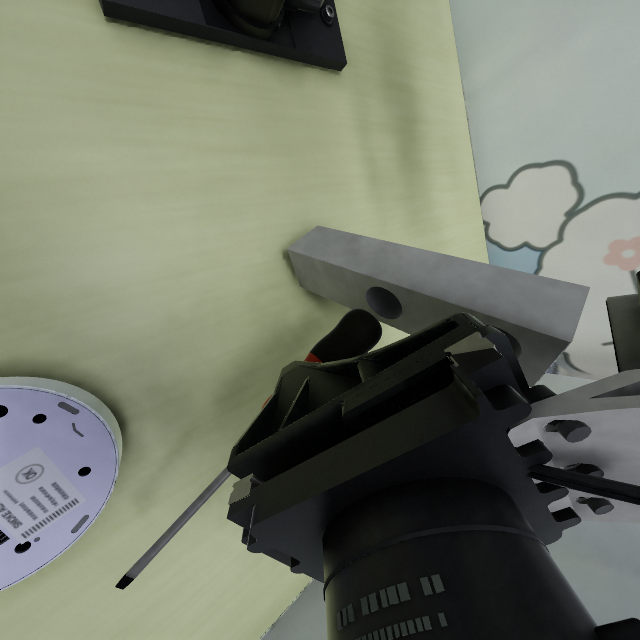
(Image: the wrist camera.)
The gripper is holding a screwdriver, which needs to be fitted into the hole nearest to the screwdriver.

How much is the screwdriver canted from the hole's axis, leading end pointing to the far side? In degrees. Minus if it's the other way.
-11
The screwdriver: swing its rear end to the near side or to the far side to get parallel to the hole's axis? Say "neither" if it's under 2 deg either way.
near side
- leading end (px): [371, 318]
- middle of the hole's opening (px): [383, 303]
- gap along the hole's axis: 16 mm
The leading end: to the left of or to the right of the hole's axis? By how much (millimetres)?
0 mm
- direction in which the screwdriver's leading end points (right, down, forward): [0.69, -0.69, 0.23]
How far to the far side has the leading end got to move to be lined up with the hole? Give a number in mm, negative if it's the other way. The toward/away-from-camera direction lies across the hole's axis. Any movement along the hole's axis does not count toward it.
0
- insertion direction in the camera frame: [0.64, -0.64, 0.42]
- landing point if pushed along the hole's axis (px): [383, 303]
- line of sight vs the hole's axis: 53 deg
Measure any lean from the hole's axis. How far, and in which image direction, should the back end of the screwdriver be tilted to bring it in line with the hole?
2° to the right
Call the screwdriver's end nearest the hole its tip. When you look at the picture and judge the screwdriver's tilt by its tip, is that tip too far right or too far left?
The tip is too far right.
